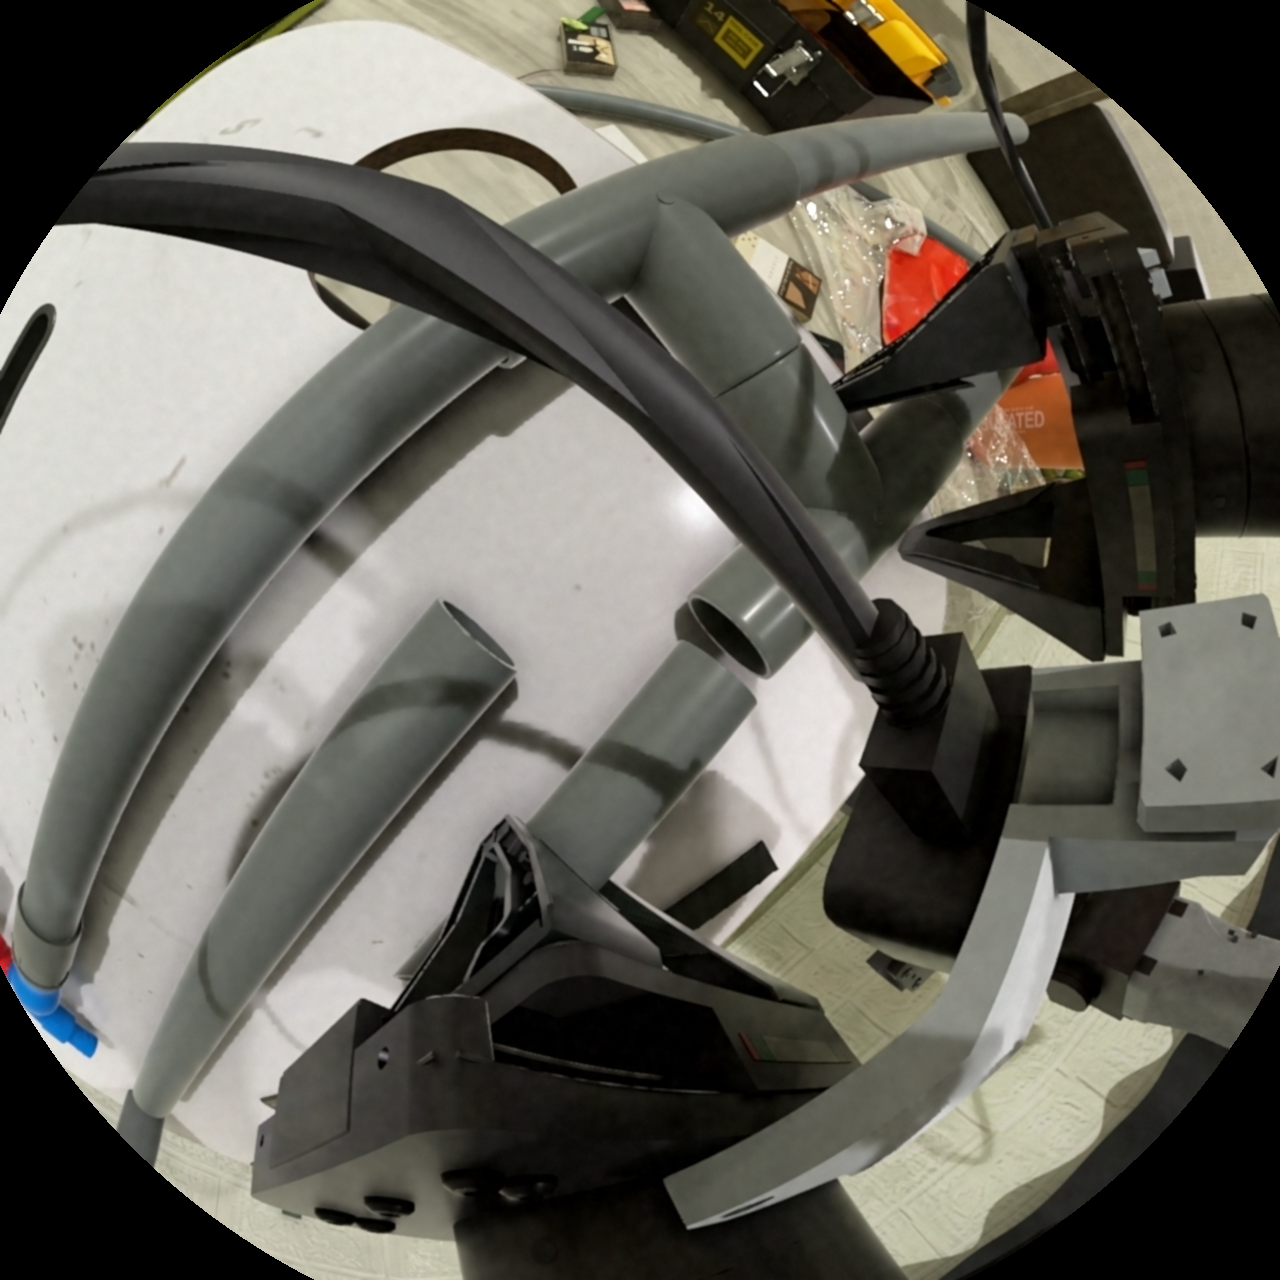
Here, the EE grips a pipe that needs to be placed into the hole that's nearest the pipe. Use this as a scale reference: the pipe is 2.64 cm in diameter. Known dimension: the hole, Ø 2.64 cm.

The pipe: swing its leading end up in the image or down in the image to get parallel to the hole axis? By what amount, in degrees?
7 deg down
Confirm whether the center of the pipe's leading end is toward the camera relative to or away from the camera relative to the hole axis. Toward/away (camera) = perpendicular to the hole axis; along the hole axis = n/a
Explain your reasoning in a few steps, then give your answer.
Leading end at (718, 672), hole at (728, 636)
Gap along the axis ≈ 9.1 mm
Pushed straight in, it lands at (742, 648)
Its miss has a component of 1.7 px toward the camera
Scale that way ≈ 0.92 px/mm
Offset = 1.7 / 0.92 = 1.8 mm
So: Toward
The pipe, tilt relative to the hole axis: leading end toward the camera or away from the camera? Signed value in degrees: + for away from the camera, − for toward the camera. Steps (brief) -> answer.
If it were straight, the pipe would be seen about 80° from end-on
It's seen about 82° from end-on
Its tail end leans 82 - 80 = 2° away from the camera, so its leading end points toward the camera
So: -2
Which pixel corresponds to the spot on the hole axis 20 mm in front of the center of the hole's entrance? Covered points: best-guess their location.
(675, 688)
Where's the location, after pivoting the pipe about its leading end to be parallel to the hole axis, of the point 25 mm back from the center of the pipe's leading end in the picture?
(648, 738)
